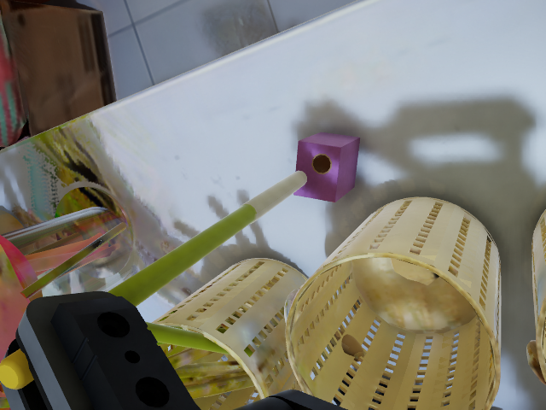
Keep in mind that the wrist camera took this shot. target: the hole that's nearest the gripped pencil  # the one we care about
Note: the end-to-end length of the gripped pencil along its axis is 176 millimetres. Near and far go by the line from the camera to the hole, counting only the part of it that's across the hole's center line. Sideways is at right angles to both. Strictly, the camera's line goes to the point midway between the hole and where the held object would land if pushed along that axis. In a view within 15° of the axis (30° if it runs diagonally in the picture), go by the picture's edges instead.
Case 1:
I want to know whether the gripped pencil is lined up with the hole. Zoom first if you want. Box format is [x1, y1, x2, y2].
[260, 100, 360, 200]
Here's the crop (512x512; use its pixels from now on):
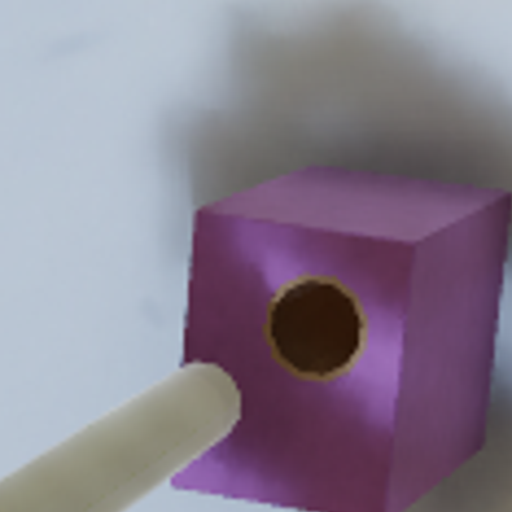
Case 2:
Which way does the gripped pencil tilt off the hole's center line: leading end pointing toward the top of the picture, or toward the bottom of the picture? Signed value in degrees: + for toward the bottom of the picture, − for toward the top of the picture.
-2
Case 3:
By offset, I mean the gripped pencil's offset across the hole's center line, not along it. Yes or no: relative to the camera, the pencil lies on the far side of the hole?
Yes
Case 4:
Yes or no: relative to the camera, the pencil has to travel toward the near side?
Yes
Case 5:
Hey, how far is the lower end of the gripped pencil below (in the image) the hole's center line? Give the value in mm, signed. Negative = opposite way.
0.8
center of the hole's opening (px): (315, 328)
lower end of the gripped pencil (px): (207, 398)
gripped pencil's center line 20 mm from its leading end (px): (133, 448)
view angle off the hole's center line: 20 deg
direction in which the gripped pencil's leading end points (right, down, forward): [0.36, -0.26, 0.90]
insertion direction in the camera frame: [0.38, -0.23, 0.89]
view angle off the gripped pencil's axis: 22 deg
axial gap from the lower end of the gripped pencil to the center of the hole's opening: 20.4 mm
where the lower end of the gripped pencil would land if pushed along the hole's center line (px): (279, 358)
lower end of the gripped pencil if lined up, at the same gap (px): (246, 366)
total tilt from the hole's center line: 2 deg
